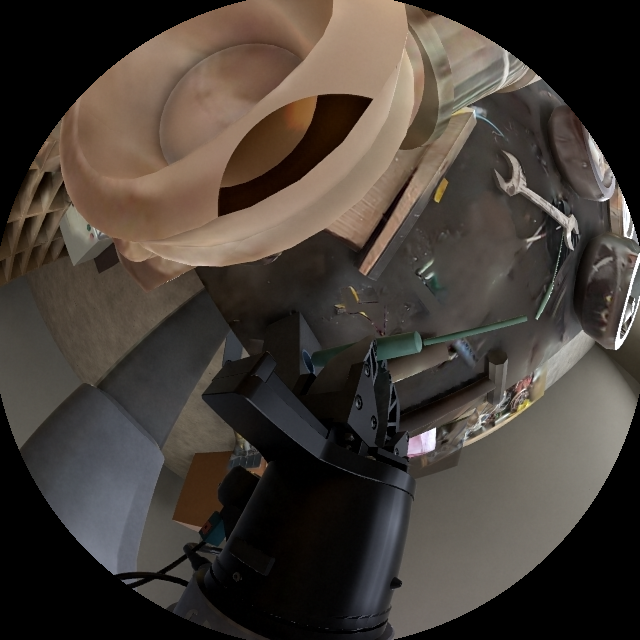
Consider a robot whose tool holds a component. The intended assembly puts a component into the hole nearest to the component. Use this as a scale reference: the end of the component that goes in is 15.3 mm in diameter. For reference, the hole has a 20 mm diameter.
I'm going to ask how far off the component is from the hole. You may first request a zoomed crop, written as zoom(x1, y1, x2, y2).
zoom(260, 300, 360, 400)
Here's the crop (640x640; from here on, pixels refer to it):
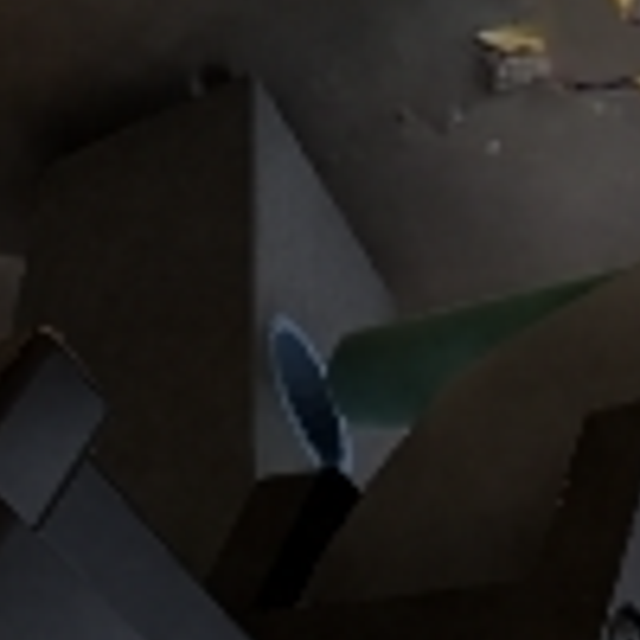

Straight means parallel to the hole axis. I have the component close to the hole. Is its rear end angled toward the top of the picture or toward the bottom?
Bottom

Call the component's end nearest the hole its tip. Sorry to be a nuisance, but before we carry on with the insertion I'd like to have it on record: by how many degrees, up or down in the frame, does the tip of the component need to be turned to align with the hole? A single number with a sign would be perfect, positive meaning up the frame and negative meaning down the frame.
-9.6°

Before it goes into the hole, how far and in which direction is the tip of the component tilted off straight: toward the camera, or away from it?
27.6° away from the camera

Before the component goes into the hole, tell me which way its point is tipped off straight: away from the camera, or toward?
Away

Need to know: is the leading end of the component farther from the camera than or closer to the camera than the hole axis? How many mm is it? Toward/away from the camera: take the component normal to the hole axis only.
Unclear from this view: probably between 10.0 mm closer and 4.0 mm farther. I'd look again from closer, or from another side.
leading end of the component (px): (345, 382)
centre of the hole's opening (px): (310, 398)
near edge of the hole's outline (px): (289, 406)
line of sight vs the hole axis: 73.4 degrees
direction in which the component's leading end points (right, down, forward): [-0.75, 0.23, 0.62]
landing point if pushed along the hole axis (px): (311, 396)
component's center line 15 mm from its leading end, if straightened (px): (447, 342)
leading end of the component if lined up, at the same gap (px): (345, 384)
